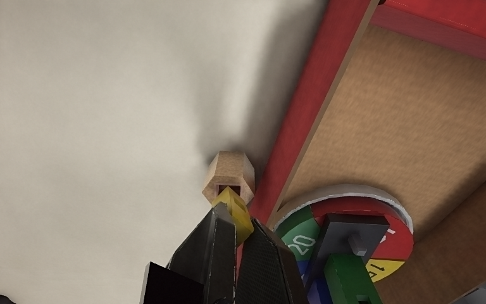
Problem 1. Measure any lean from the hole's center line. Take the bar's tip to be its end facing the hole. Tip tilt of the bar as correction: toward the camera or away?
As correction, the tip should be tilted 26° toward the camera.

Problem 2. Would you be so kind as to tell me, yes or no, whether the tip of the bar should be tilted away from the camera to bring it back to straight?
No

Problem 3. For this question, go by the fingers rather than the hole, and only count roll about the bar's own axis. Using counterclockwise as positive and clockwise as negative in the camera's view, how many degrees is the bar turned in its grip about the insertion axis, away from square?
-15°

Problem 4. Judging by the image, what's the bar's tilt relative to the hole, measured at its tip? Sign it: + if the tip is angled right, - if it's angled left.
-5°

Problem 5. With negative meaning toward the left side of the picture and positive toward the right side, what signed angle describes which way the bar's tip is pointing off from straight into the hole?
-5°

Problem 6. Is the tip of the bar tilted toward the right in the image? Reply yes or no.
no
